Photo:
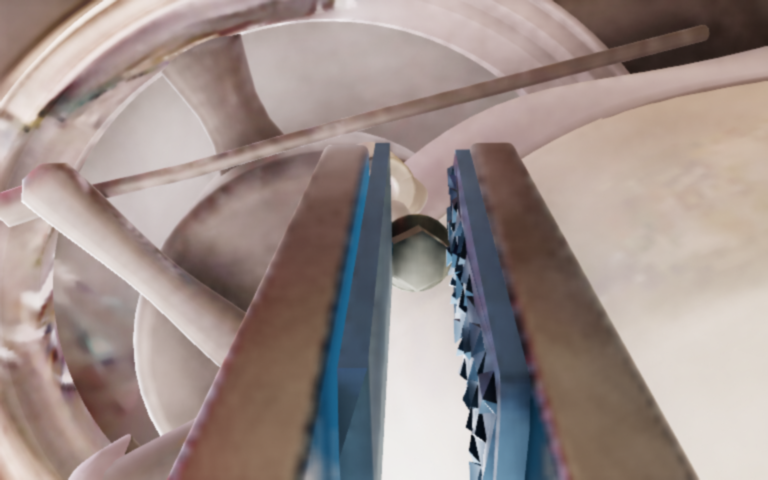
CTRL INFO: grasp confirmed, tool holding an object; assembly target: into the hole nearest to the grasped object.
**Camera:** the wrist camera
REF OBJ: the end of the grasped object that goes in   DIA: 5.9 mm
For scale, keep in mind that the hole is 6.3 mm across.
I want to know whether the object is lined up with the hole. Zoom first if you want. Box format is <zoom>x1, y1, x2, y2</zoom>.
<zoom>350, 160, 460, 270</zoom>
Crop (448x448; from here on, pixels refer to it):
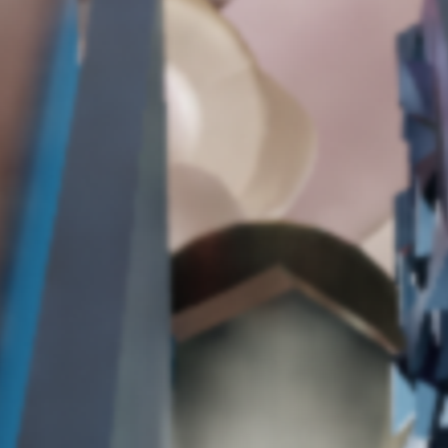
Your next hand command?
Tilt the object's rear end 2° to the right and 2° toward the bottom of the picture, pivoting on its leading end. Move the object 1.1 mm to the left and 2.9 mm toward the top of the picture. Then guide it straight in.
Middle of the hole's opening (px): (128, 123)
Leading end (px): (177, 220)
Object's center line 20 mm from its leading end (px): (221, 301)
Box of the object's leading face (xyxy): [118, 161, 236, 278]
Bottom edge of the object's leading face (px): (177, 279)
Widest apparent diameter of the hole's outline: 122 px
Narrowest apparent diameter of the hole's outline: 119 px
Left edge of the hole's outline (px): (67, 124)
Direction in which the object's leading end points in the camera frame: [-0.08, -0.21, 0.97]
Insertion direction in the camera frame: [-0.12, -0.25, 0.96]
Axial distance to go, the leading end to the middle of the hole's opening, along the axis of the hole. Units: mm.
Unclear from nearly end-on: roughly 0 to 16 mm. A look from the side would settle it.
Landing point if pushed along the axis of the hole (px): (149, 175)
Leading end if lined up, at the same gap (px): (155, 164)
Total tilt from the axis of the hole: 3°
